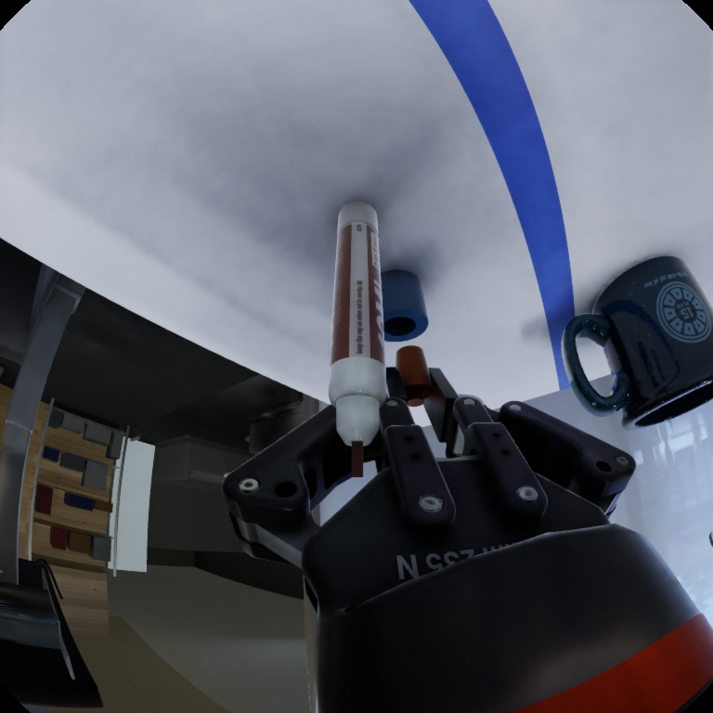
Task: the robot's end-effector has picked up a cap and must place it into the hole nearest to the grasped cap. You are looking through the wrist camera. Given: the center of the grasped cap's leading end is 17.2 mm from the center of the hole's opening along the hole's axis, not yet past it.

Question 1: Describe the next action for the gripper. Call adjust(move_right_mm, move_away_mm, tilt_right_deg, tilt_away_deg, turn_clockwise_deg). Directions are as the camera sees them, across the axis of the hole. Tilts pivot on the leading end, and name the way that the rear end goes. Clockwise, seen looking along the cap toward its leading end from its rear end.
adjust(-4.1, 0.3, 0, 5, 0)

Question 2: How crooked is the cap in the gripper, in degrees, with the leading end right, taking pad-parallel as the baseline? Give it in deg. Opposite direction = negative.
-1

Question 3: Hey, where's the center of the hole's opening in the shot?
(399, 326)

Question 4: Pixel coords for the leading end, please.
(409, 353)

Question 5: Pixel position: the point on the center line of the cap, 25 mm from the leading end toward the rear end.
(414, 396)

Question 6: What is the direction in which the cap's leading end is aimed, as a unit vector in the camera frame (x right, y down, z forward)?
[-0.01, -0.84, 0.54]

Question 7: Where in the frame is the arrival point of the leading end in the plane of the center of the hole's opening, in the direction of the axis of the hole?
(406, 325)

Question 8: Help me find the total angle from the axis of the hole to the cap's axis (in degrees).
5°
